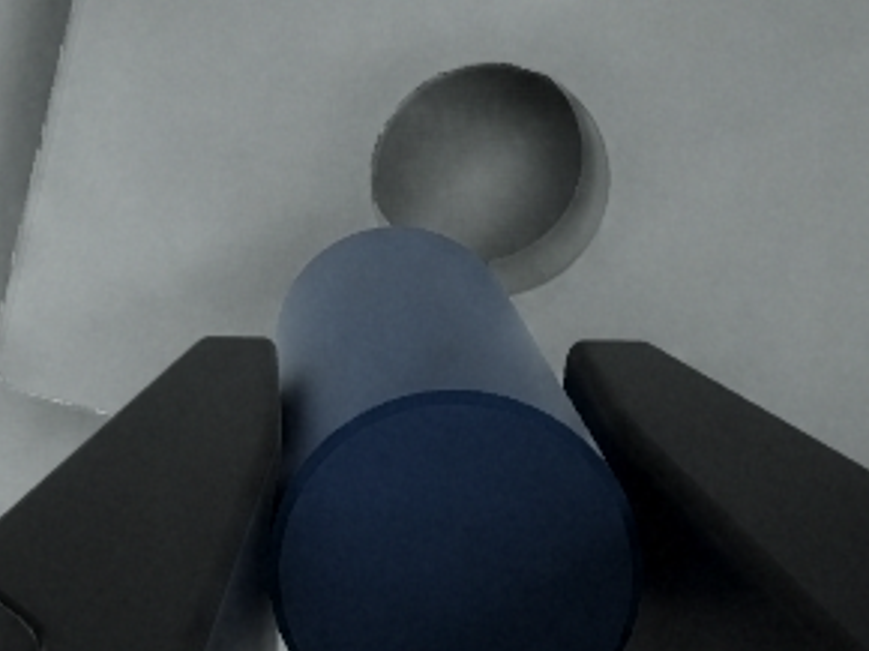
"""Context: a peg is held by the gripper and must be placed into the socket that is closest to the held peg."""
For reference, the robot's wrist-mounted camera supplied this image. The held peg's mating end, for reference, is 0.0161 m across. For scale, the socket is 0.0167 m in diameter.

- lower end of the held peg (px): (396, 344)
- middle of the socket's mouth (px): (489, 181)
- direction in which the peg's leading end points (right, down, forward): [0.09, -0.13, 0.99]
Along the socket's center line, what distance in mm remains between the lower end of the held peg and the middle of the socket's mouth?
Unclear from nearly end-on: about 1 to 17 mm. A side view would help.
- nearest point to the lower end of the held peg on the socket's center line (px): (506, 209)
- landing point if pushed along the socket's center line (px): (387, 305)
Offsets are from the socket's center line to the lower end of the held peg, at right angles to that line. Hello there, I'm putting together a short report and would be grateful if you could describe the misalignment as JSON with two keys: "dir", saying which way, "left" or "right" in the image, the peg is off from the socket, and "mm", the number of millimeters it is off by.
{"dir": "left", "mm": 7.0}
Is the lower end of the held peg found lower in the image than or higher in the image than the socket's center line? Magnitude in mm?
lower, 9.2 mm
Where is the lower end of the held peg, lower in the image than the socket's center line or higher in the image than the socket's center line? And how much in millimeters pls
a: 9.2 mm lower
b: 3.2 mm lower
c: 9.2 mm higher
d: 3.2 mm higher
a
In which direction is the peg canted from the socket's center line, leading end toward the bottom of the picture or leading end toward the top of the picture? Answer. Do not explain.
down
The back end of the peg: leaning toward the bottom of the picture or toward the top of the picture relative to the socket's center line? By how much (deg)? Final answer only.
up, 1.6°
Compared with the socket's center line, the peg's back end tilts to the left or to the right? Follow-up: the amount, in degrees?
right, 0.1°
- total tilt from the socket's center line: 1.6°
